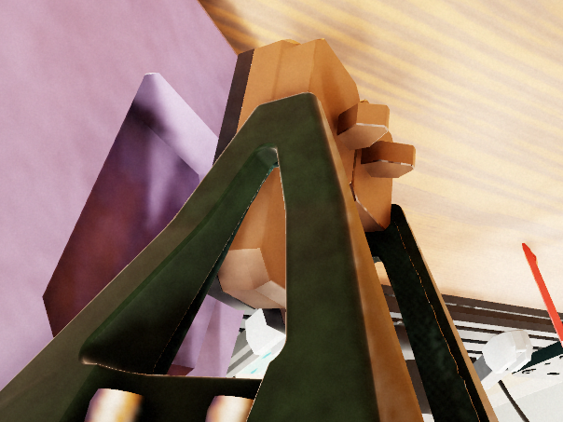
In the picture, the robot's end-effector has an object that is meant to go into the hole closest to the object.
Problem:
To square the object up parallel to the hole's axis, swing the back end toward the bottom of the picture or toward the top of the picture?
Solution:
Down
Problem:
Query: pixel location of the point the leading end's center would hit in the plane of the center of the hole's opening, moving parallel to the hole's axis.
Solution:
(202, 199)
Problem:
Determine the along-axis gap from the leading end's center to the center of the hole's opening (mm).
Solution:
22.5
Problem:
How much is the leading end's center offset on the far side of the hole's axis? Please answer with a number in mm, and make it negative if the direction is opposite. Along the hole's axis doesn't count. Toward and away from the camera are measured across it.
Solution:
13.3
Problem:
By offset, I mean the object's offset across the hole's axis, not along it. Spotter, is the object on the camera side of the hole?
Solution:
No
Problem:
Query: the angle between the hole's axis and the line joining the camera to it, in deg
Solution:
48
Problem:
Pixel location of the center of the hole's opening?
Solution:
(169, 234)
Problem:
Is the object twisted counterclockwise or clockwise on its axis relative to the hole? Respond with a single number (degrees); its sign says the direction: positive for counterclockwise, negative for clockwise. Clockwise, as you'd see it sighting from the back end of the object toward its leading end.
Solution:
3
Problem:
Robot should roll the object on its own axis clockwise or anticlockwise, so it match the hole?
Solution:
clockwise
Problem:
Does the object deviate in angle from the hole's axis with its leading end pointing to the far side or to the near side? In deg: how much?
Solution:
2° to the far side
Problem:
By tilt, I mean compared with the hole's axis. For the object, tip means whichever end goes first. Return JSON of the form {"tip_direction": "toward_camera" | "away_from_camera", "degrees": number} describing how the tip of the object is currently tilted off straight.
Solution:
{"tip_direction": "away_from_camera", "degrees": 2}
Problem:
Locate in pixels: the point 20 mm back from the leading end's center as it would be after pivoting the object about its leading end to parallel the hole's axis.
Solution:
(344, 198)
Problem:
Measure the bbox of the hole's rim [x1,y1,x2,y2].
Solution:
[27, 63, 254, 392]
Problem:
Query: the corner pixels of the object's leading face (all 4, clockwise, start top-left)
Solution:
(239, 45), (328, 146), (303, 344), (183, 283)
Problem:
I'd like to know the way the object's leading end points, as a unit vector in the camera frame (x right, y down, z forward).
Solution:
[-0.84, 0.12, 0.53]
